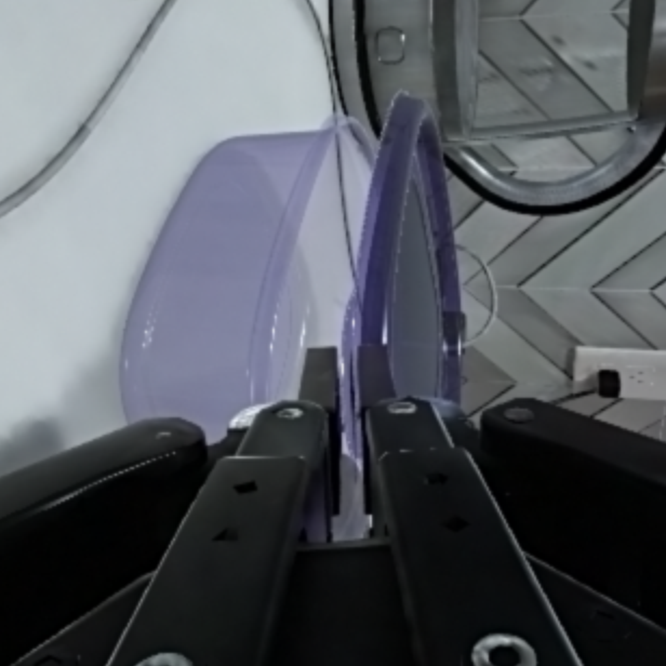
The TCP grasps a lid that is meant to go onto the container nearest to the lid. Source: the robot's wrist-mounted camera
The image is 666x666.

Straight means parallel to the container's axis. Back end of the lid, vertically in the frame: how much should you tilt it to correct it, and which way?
3°, down

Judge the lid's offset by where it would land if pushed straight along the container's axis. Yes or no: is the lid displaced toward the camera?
Yes

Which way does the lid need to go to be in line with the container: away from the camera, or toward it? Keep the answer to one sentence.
It needs to go away from the camera.

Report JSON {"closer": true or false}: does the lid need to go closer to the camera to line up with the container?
{"closer": false}
